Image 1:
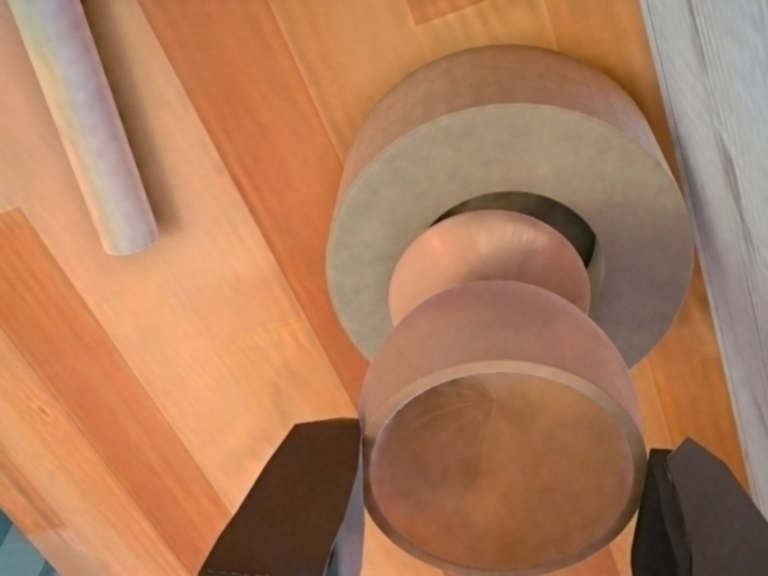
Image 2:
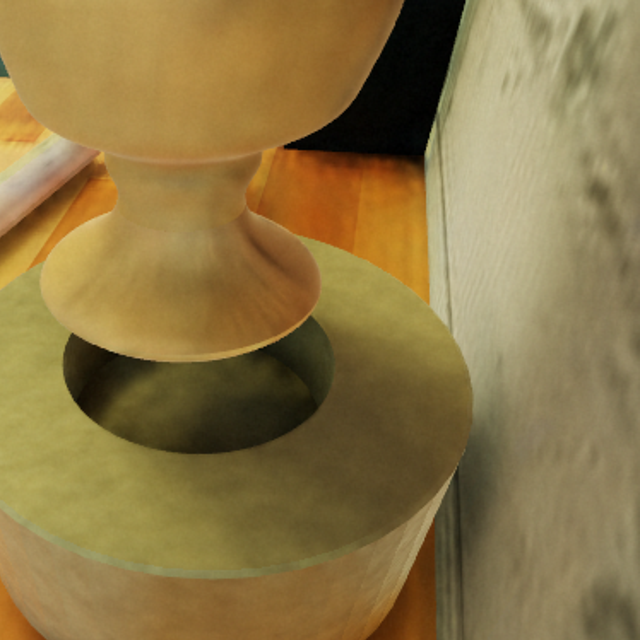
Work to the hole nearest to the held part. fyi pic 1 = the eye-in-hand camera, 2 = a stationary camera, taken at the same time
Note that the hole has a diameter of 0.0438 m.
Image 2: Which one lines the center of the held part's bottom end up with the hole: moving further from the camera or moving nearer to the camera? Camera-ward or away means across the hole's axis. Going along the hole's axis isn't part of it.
Nearer
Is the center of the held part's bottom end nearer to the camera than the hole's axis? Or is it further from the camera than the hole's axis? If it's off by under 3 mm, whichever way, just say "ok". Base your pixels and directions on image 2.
Further
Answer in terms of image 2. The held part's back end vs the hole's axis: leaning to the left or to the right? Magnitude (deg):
Right, 2°
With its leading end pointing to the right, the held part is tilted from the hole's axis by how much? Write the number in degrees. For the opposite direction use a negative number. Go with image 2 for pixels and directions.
-2
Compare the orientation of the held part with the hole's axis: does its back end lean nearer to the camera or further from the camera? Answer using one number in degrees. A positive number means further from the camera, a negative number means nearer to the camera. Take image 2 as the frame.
+3
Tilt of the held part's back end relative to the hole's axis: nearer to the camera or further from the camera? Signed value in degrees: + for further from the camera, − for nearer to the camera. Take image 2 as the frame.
+3
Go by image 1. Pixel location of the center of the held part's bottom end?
(488, 296)
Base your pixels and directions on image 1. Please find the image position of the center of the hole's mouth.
(506, 276)
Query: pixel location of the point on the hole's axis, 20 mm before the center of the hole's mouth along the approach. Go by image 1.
(511, 328)
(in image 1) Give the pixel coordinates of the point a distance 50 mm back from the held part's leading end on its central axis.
(497, 447)
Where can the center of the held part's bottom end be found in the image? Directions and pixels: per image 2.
(177, 284)
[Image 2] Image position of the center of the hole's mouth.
(195, 353)
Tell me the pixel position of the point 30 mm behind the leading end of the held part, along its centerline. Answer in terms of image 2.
(184, 83)
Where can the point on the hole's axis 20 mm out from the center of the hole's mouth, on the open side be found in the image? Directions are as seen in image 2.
(197, 247)
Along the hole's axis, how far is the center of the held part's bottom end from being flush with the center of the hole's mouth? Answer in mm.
10.7 mm
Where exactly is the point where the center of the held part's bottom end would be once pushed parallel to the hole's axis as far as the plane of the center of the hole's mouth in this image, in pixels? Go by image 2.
(177, 337)
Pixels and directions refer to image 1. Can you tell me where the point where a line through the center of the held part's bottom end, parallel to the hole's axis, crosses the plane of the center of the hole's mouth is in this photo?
(486, 269)
